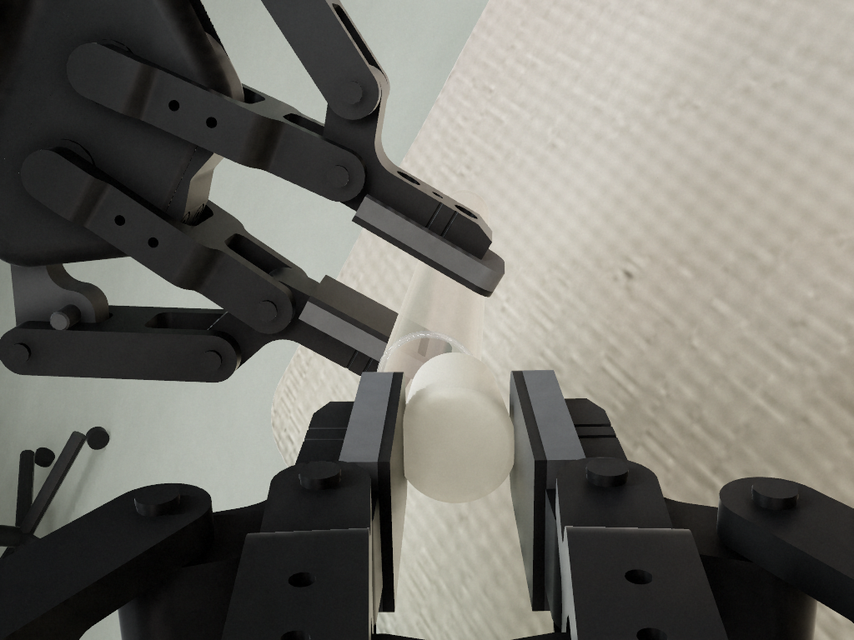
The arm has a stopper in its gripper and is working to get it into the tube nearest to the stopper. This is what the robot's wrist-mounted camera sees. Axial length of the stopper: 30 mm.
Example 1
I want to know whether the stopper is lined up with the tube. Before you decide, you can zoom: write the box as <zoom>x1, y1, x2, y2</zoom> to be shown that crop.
<zoom>340, 300, 600, 560</zoom>
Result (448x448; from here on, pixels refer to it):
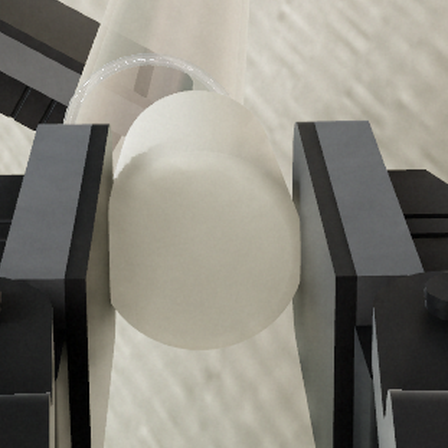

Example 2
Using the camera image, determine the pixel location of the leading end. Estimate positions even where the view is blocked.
(196, 160)

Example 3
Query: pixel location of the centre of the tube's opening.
(151, 141)

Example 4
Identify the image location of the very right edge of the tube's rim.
(229, 155)

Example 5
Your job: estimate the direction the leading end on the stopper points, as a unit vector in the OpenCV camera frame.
[0.01, -0.22, 0.98]

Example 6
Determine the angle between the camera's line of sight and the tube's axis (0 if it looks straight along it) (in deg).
20 degrees

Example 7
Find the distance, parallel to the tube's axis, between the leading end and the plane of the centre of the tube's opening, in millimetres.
7.0 mm

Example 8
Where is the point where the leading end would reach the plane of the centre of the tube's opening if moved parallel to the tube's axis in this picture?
(199, 139)

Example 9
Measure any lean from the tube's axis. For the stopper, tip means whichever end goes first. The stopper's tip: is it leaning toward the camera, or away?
away

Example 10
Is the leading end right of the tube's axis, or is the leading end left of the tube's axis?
right

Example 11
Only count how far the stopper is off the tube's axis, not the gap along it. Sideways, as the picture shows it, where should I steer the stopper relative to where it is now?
Further left

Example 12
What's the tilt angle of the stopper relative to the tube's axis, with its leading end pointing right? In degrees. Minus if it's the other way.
-3

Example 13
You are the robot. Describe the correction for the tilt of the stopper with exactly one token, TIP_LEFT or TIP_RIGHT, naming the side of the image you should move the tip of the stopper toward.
TIP_RIGHT

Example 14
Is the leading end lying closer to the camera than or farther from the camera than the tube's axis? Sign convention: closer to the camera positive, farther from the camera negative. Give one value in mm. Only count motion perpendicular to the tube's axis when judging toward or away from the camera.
1.2

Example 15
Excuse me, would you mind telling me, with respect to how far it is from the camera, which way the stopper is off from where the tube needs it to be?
Too near the camera

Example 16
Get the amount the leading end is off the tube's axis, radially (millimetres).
5.3 mm
